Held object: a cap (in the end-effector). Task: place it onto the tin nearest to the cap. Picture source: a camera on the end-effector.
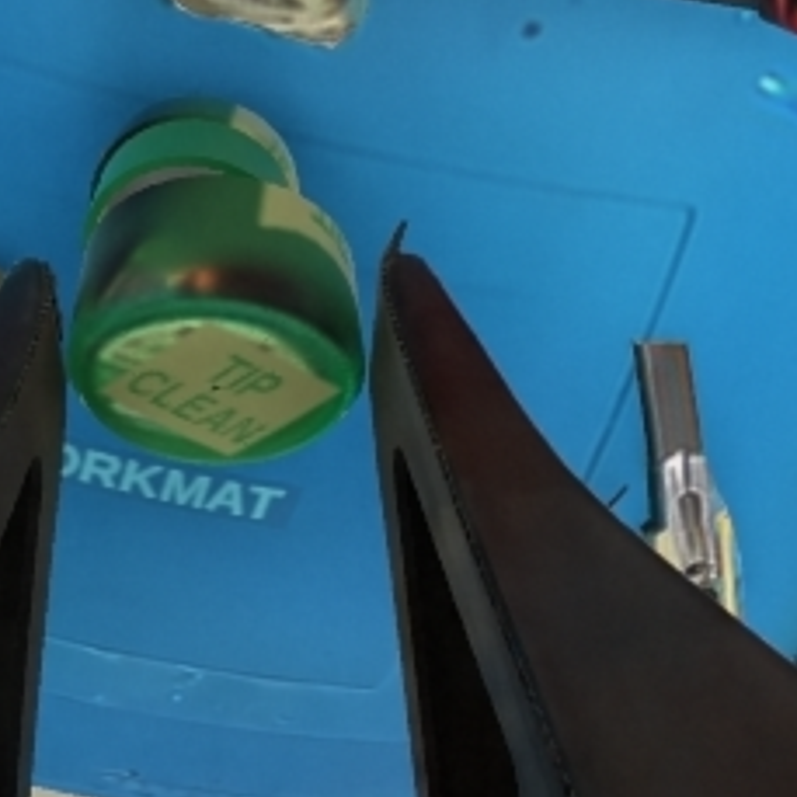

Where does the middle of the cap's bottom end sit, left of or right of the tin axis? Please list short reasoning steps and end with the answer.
Leading end at (218, 277), tin at (189, 253)
Gap along the axis ≈ 10.1 mm
Pushed straight on, it lands at (220, 240)
Its miss has a component of 29.4 px right
Scale that way ≈ 8.35 px/mm
Offset = 29.4 / 8.35 = 3.5 mm
Answer: Right

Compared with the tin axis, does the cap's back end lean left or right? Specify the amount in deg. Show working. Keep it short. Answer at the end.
Leading end at (218, 277)
10 mm back along its center line: (216, 340)
If it were straight, that would be at (215, 320)
The difference has a component of 2.6 px right
At about 9.83 px/mm, that's 2.6 / 9.83 = 0.3 mm
Its back end leans asin(0.3 / 10) = 2° that way, so its leading end points left
Answer: Right, 2°

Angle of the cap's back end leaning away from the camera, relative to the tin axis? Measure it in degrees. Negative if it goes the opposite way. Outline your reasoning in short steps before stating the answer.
Leading end at (218, 277)
10 mm back along its center line: (216, 340)
If it were straight, that would be at (215, 320)
The difference has a component of 21.5 px farther from the camera
At about 8.0 px/mm, that's 21.5 / 8.0 = 2.7 mm
Its back end leans asin(2.7 / 10) = 16° that way, so its leading end points closer to the camera
Answer: 16

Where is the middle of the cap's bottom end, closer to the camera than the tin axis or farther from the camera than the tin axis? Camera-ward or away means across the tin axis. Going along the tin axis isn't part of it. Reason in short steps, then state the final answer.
Leading end at (218, 277), tin at (189, 253)
Gap along the axis ≈ 10.1 mm
Pushed straight on, it lands at (220, 240)
Its miss has a component of 16.3 px closer to the camera
Scale that way ≈ 7.2 px/mm
Offset = 16.3 / 7.2 = 2.3 mm
Answer: Closer
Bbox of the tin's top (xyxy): [81, 155, 299, 344]
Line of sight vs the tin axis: 26°
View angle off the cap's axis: 43°
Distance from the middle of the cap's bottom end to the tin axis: 4.2 mm
